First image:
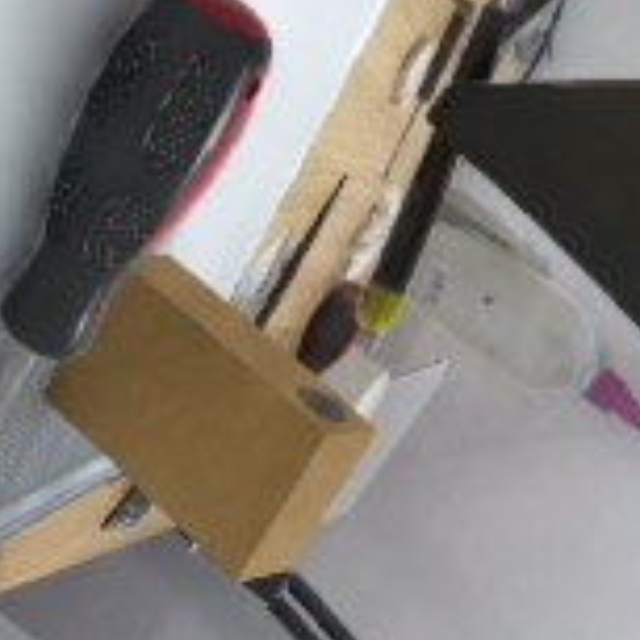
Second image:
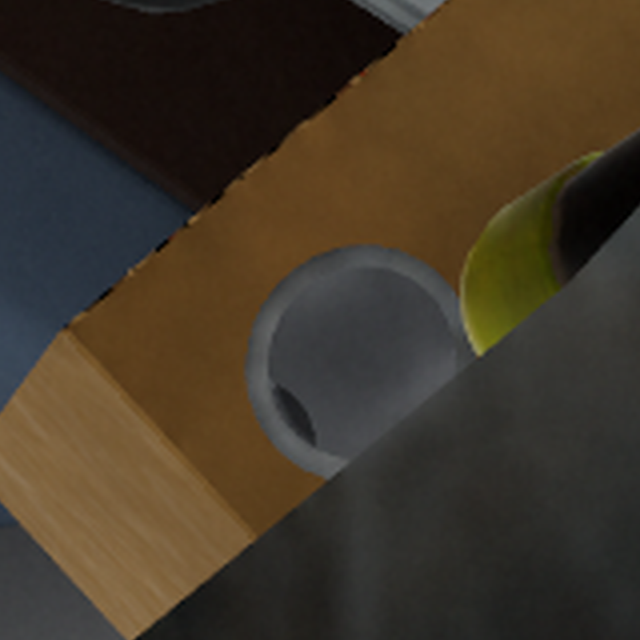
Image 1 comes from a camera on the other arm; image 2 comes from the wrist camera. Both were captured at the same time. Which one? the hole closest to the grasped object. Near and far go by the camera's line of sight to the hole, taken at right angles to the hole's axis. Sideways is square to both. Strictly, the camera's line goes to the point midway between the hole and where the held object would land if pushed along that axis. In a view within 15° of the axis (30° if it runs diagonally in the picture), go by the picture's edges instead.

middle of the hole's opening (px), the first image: (322, 404)
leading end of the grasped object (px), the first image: (370, 326)
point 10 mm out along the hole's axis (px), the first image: (340, 372)
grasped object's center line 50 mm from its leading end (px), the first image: (445, 144)
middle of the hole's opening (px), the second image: (363, 360)
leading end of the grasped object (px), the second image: (535, 306)
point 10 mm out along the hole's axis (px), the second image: (408, 326)
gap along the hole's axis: 24 mm
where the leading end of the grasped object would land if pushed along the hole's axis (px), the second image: (412, 389)
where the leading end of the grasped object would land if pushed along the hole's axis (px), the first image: (326, 401)
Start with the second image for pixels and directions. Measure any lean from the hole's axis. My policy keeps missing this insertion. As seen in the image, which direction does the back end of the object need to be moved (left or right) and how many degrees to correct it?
Left, 7.5 degrees
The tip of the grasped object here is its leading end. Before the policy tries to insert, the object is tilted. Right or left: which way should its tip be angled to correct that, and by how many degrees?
Right, 7.5 degrees
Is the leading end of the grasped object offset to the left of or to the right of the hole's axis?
right
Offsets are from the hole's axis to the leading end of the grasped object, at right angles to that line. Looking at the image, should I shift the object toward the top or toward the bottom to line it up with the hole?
Shift it toward the top of the image.
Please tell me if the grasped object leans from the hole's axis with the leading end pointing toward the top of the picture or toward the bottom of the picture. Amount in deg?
down, 4.7°
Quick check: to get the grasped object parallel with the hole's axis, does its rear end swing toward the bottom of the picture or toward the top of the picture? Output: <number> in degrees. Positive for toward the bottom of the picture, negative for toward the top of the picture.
4.7
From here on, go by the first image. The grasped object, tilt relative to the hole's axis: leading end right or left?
right
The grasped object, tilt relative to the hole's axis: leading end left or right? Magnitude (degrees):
right, 6.6°
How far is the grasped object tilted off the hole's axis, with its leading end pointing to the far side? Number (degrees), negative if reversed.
-5.9
